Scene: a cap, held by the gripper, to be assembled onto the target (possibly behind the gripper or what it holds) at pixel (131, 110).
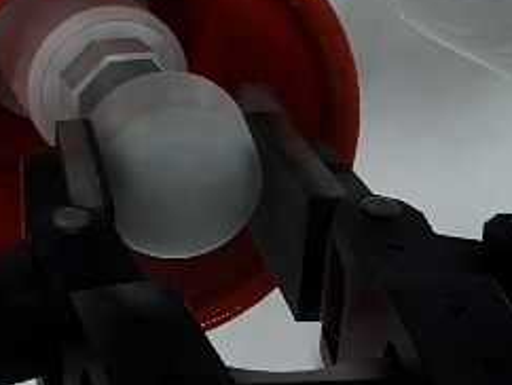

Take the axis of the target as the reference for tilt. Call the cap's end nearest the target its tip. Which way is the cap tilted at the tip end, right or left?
Right
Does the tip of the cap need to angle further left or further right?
Further left
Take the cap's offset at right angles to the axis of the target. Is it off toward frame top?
No
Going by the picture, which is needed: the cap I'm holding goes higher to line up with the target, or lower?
higher
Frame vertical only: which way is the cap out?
Toward the bottom
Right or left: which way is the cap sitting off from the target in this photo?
right
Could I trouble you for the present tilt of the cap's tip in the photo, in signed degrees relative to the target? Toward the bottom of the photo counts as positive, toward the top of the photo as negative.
-4°
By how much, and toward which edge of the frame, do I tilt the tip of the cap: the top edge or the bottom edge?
4° toward the bottom edge
